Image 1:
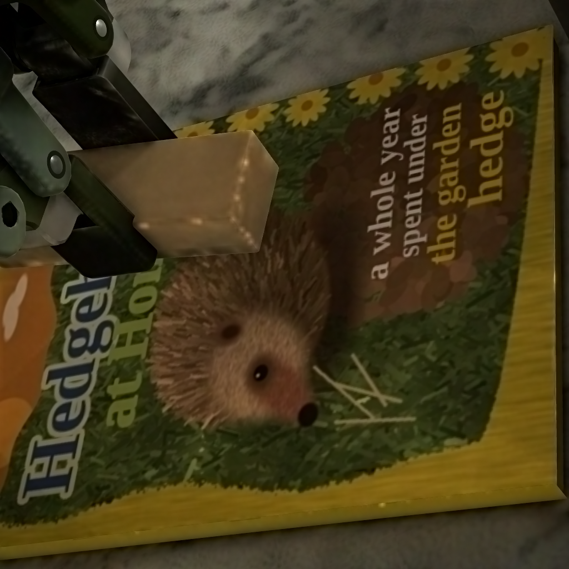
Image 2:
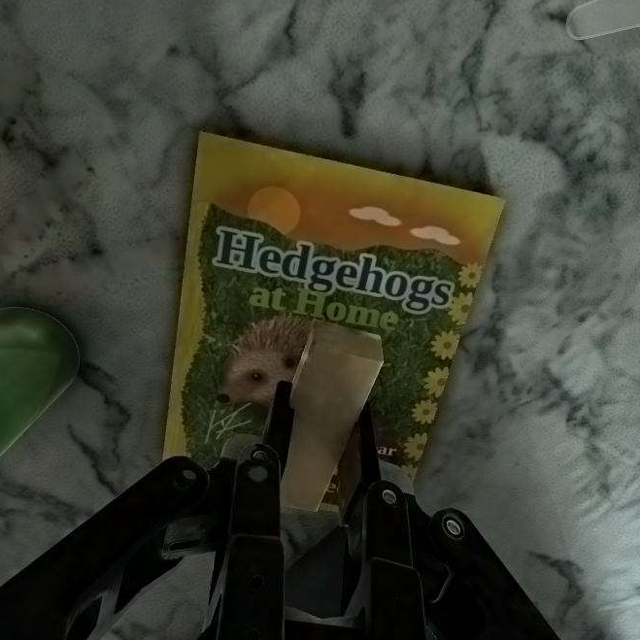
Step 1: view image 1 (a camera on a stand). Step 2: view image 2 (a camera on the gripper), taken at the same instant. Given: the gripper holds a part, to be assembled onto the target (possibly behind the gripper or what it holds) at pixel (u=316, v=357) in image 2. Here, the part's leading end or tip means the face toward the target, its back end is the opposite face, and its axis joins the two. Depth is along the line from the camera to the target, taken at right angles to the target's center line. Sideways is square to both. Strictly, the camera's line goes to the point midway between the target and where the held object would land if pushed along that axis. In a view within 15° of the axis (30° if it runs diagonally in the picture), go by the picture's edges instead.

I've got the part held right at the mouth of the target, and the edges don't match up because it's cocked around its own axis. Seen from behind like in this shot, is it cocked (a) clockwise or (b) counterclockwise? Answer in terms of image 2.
a

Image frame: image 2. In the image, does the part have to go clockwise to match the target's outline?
No.

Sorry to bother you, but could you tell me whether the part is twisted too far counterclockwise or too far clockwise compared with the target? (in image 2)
Clockwise

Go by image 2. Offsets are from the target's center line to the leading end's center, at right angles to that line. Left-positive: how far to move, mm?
2.0 mm

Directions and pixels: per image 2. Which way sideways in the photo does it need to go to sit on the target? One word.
left

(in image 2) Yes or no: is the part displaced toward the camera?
Yes

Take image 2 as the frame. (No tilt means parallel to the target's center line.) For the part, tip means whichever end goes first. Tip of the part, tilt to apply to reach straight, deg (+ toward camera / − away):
-4.0°
